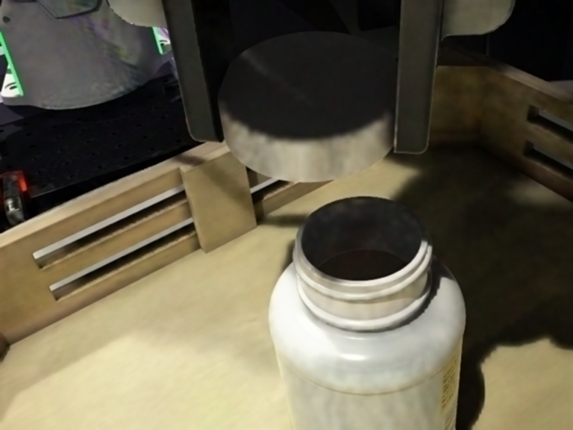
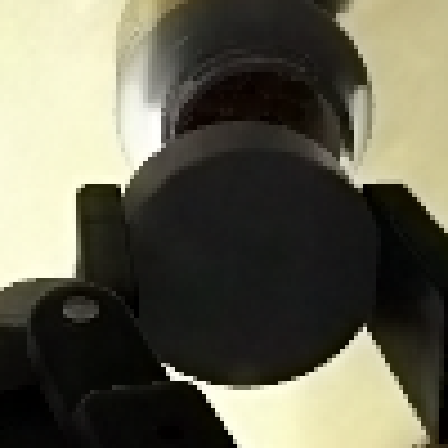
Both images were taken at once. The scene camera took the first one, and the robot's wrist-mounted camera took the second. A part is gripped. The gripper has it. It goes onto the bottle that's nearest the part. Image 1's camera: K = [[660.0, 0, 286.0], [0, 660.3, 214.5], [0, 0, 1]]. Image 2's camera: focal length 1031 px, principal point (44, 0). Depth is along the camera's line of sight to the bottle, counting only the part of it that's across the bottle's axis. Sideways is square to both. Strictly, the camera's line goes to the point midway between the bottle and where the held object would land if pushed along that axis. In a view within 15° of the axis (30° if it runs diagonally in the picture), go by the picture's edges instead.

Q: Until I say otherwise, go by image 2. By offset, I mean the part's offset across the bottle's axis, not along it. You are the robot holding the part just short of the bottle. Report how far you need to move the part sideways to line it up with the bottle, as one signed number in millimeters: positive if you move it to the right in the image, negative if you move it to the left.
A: +9.5 mm
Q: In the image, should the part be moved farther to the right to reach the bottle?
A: Yes
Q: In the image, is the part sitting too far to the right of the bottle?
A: No
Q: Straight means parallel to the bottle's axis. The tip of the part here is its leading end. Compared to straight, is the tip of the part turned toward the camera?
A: Yes
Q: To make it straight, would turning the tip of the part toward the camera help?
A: No
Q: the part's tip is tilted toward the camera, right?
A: yes
